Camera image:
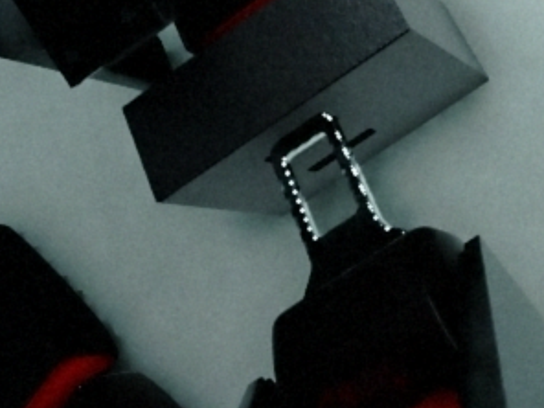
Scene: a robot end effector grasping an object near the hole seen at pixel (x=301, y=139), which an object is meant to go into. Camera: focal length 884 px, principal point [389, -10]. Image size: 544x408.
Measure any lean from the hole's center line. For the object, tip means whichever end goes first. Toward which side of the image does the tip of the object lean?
Right
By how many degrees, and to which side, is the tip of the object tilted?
2° to the right
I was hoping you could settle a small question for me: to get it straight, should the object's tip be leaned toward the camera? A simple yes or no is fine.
Yes
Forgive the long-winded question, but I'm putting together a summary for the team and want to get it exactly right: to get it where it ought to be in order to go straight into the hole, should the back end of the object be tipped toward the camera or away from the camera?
Away
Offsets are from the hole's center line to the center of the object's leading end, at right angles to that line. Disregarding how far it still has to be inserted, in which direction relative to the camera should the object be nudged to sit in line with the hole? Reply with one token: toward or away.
away
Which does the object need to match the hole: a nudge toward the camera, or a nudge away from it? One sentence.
It needs a nudge away from the camera.
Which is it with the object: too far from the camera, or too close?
Too close to the camera, 15.8 mm.
